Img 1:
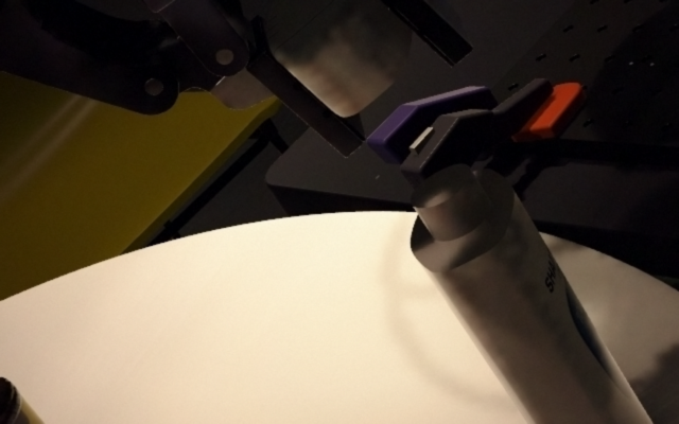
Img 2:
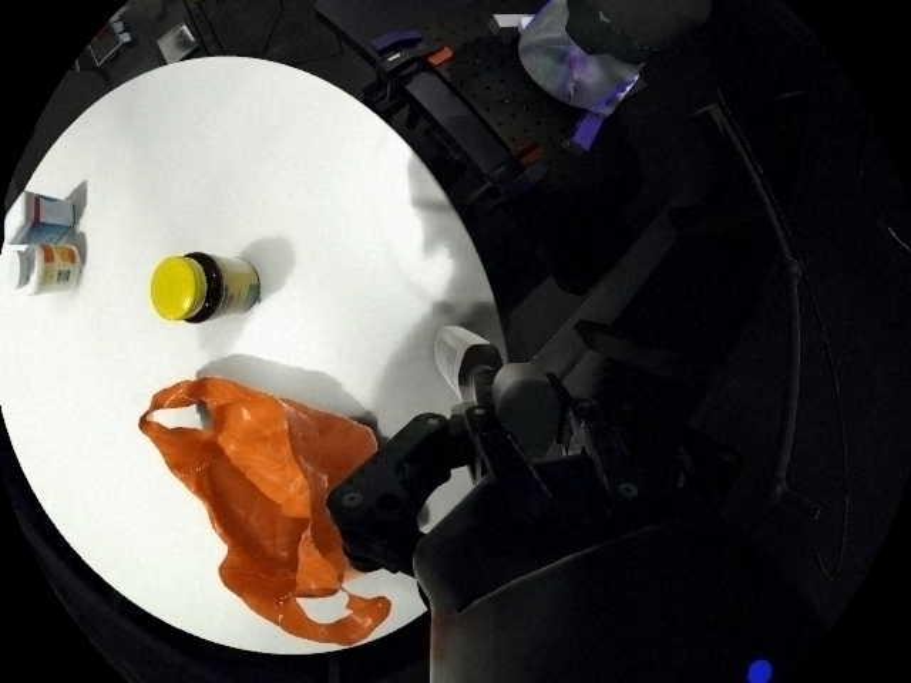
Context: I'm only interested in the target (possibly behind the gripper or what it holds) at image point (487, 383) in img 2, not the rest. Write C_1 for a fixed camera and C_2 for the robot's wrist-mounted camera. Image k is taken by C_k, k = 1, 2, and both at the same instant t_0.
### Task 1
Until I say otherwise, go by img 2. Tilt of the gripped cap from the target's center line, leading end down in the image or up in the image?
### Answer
Up
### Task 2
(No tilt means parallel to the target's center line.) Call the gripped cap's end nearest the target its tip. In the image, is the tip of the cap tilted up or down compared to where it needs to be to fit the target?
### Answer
up
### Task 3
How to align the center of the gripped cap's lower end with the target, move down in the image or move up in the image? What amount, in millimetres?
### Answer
0.6 mm down
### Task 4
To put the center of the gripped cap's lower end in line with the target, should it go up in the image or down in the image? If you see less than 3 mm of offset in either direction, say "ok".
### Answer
ok
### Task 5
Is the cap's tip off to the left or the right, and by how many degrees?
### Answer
The right, 12°
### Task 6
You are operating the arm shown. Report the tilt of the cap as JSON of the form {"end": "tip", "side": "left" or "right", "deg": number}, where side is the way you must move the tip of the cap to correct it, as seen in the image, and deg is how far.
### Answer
{"end": "tip", "side": "left", "deg": 12}
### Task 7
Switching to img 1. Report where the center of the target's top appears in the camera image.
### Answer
[440, 185]
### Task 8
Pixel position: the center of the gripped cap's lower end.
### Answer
[366, 54]
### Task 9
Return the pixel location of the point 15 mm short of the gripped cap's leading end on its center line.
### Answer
[325, 16]
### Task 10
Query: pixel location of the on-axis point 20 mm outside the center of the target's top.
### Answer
[402, 126]
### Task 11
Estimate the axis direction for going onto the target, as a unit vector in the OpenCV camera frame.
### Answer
[0.52, 0.75, 0.41]
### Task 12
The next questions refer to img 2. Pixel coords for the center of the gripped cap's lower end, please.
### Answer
[517, 405]
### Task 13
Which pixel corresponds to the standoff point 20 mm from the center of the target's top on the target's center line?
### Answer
[498, 393]
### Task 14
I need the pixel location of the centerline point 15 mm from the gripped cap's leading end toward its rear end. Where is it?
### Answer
[523, 420]
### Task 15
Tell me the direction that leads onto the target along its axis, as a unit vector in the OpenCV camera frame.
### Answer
[-0.22, -0.16, 0.96]
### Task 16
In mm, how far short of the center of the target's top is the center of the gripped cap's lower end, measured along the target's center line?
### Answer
41.9 mm
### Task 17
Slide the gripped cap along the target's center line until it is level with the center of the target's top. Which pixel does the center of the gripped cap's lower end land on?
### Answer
[490, 382]
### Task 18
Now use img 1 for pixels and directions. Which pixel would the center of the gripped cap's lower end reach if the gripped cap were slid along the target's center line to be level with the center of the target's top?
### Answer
[447, 180]
